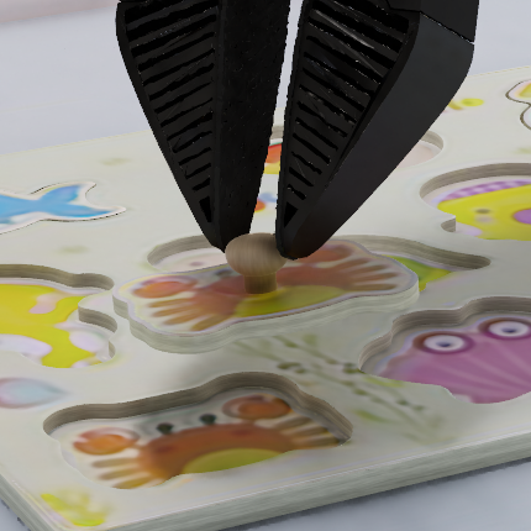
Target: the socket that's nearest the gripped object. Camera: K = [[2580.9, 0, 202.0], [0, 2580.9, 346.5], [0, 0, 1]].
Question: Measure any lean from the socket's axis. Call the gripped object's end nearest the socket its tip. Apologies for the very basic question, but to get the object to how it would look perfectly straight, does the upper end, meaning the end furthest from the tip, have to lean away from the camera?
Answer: No
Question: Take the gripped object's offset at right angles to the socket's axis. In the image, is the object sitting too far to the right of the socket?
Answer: Yes
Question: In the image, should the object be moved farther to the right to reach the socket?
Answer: No
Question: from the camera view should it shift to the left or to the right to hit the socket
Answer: to the left
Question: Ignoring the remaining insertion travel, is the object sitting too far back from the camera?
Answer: Yes.
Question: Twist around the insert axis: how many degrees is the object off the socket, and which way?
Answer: 3°, clockwise
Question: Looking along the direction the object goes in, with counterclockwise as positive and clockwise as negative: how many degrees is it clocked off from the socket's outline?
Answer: -3°
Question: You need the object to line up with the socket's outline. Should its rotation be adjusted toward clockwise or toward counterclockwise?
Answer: It should be adjusted toward counterclockwise.
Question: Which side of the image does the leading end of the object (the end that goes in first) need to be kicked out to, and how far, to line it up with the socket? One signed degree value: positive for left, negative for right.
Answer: 4°
